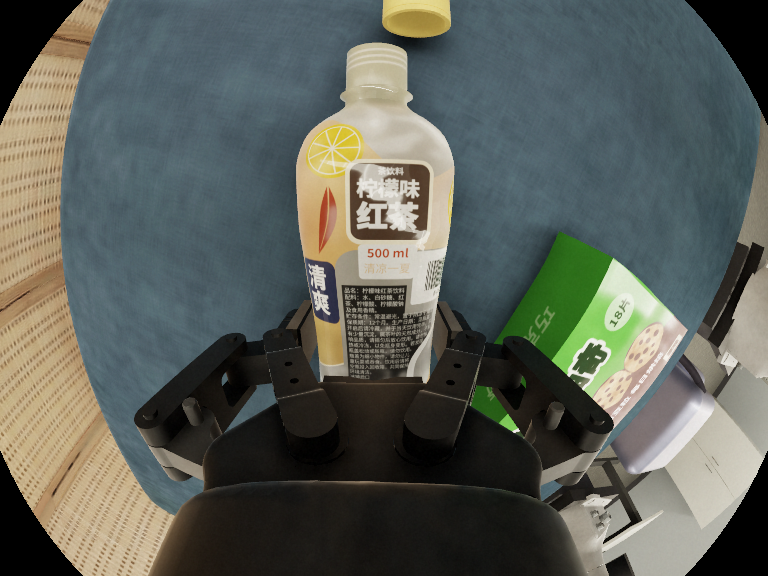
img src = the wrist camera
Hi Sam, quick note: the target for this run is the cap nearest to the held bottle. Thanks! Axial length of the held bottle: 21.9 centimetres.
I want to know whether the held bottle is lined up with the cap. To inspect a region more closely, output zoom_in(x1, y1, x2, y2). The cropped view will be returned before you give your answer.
zoom_in(170, 0, 500, 330)
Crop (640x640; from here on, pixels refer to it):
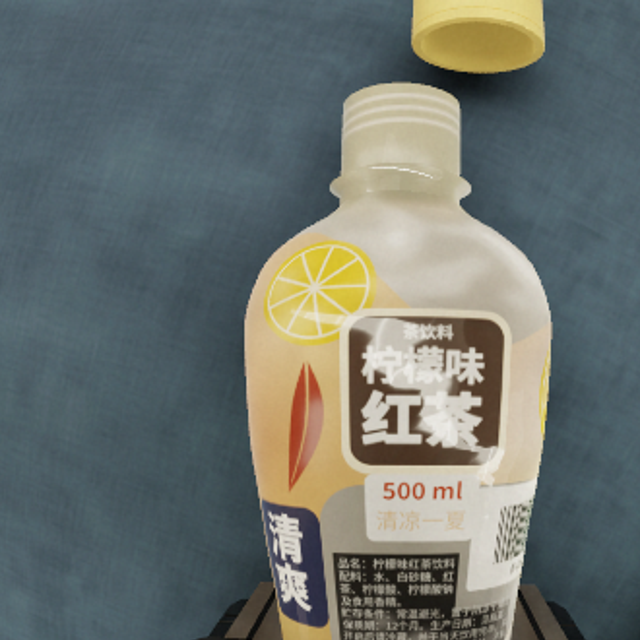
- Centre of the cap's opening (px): x=478, y=47
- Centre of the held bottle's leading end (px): x=401, y=108
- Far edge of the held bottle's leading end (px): x=404, y=129
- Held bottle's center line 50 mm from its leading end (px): x=398, y=314
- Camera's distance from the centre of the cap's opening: 14.9 cm
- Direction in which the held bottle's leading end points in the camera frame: [0.01, -0.94, -0.34]
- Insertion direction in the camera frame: [0.01, -0.92, -0.40]
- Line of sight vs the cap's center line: 61°
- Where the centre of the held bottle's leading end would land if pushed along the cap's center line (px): x=402, y=40
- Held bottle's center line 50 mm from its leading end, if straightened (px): x=399, y=315

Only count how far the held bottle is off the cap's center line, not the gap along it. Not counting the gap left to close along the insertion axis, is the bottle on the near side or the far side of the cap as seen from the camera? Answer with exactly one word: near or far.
near

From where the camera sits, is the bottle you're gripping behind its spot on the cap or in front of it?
In front

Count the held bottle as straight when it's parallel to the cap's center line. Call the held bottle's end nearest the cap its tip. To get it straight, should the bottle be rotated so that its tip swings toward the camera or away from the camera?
Toward the camera

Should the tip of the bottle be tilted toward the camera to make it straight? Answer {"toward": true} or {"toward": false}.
{"toward": true}

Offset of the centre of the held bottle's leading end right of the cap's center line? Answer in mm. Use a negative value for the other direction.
-17.3

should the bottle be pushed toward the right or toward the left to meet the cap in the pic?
toward the right
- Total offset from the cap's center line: 17.6 mm
